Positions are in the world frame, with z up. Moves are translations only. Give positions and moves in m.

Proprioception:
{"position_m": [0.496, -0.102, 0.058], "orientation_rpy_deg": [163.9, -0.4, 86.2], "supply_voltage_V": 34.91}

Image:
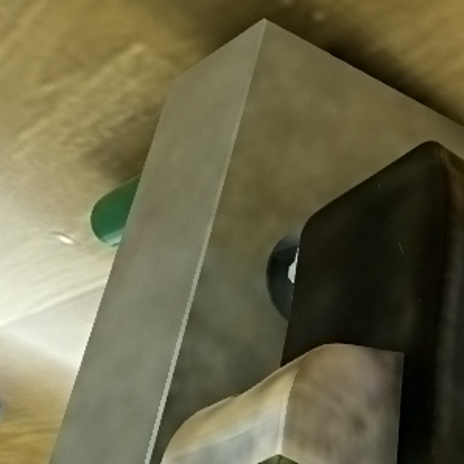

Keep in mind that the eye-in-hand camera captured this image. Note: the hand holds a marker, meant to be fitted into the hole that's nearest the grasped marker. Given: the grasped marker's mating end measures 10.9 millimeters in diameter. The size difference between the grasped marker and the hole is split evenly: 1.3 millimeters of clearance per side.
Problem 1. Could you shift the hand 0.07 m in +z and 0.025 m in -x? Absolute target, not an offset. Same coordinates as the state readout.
[0.471, -0.102, 0.128]
